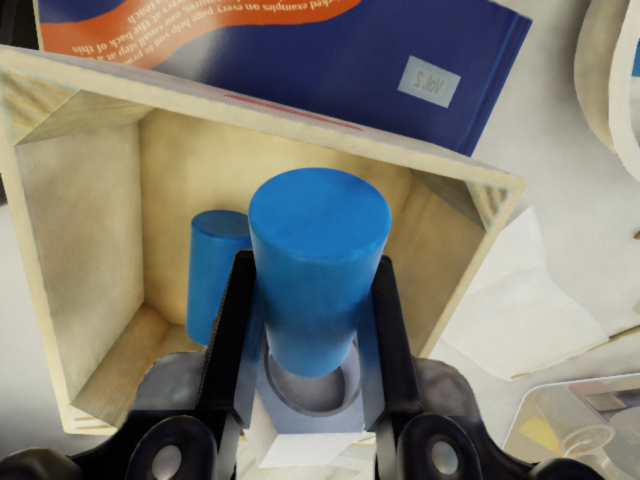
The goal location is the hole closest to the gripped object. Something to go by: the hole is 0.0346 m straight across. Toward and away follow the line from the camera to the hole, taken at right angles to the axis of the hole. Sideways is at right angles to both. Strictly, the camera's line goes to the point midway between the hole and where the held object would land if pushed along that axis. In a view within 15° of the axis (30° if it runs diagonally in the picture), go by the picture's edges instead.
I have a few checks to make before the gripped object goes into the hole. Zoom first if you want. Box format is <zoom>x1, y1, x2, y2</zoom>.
<zoom>130, 100, 480, 450</zoom>
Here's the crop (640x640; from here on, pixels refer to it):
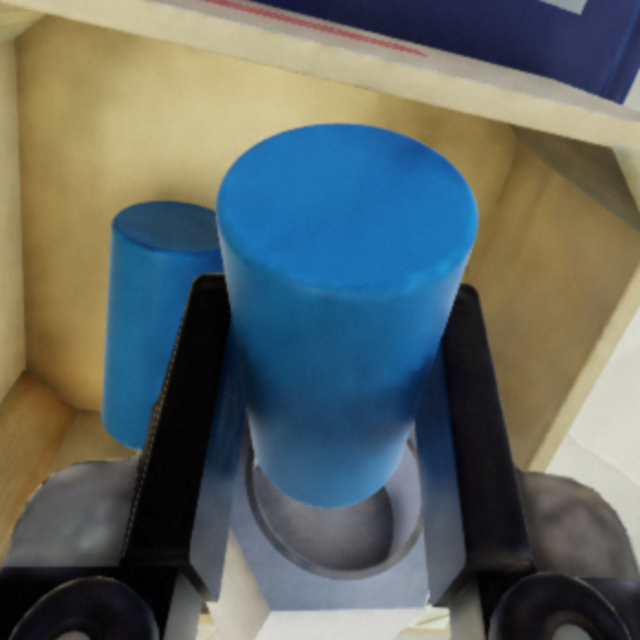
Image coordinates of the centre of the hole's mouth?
(339, 474)
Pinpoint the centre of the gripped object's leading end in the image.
(329, 430)
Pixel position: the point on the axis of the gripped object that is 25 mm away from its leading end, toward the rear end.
(334, 360)
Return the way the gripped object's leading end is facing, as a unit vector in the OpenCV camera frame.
[-0.06, 0.69, 0.72]
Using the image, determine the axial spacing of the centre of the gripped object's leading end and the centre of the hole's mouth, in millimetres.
7.8
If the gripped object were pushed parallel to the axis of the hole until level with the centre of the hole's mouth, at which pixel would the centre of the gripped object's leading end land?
(319, 449)
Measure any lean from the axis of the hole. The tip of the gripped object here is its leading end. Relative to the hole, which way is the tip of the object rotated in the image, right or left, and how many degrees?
Right, 9 degrees
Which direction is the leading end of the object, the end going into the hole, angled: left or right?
right
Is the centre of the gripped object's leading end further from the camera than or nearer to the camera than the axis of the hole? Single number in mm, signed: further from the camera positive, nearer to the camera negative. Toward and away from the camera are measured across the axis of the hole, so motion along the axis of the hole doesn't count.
+2.6
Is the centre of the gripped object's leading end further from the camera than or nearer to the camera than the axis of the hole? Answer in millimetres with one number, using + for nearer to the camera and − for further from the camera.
-2.6
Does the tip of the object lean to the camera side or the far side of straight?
It leans to the far side, by 9°.
